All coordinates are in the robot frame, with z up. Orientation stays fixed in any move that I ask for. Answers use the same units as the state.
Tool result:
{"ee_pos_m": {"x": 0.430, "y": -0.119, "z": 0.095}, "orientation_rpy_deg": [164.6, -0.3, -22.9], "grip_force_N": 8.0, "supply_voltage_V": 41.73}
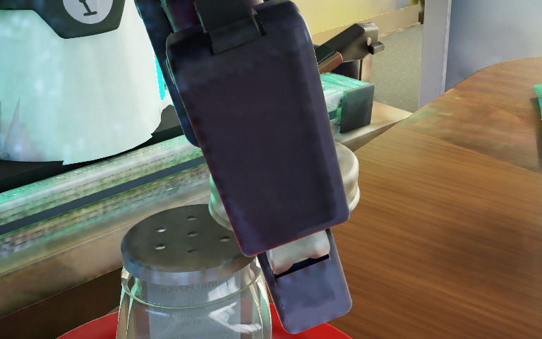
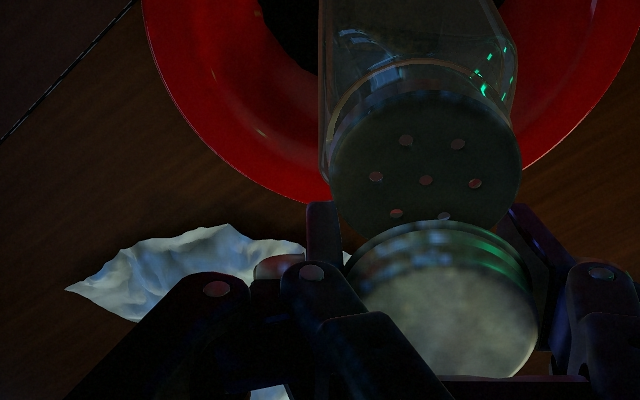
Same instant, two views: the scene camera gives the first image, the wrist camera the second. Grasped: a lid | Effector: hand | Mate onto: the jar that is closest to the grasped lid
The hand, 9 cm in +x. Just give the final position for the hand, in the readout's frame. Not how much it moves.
{"x": 0.520, "y": -0.119, "z": 0.095}
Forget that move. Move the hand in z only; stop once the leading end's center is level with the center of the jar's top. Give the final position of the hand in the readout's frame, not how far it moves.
{"x": 0.430, "y": -0.119, "z": 0.089}
